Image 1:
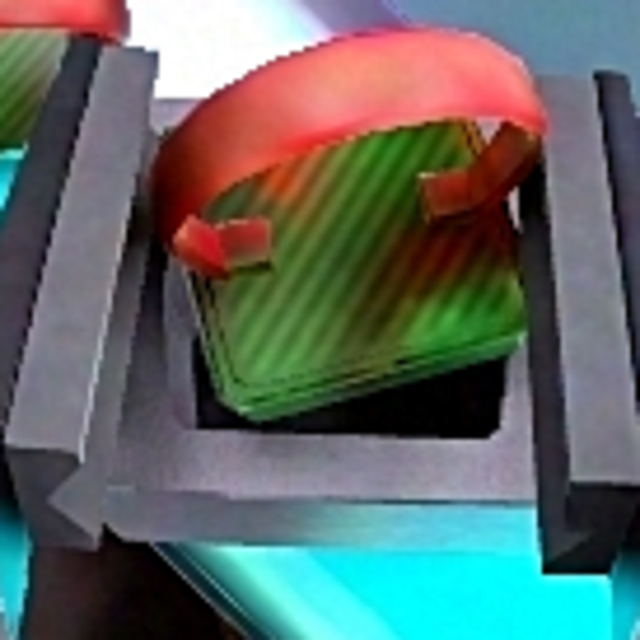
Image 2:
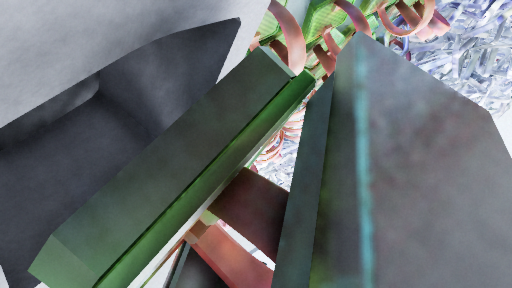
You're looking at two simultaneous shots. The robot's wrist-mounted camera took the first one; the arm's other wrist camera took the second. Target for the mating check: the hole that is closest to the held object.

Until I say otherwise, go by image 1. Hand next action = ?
Tilt the held object's back end 4.0° left, pivoting on its leading end. Twist it 18.7° clockwise, as seen from its back end. Shift the held object 1.0 mm left and 3.1 mm closer to the camera. Then slide it straight in.

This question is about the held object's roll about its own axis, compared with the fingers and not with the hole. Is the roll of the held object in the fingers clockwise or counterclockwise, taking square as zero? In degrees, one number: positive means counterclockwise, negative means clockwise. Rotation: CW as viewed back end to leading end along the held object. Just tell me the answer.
19.2
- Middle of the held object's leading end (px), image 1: (344, 253)
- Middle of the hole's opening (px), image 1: (341, 288)
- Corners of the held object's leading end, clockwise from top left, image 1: (155, 163), (452, 93), (543, 345), (225, 432)
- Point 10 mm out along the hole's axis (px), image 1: (338, 263)
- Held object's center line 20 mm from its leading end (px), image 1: (349, 191)
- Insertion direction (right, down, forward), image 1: [-0.04, 0.42, 0.91]
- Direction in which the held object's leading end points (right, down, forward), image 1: [-0.11, 0.43, 0.89]
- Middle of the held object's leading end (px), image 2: (165, 173)
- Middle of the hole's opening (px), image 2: (127, 161)
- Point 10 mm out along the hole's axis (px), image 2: (171, 200)
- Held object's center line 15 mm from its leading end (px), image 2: (229, 231)
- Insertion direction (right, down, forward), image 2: [-0.77, -0.63, 0.11]
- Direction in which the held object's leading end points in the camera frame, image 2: [-0.75, -0.66, 0.04]
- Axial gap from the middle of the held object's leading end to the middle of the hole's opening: 5.6 mm
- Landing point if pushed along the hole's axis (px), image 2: (141, 153)
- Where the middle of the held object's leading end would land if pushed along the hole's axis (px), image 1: (346, 267)

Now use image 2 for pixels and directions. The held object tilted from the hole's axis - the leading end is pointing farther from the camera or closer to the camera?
Closer

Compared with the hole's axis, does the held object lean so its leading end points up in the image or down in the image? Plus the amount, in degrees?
0.7° up
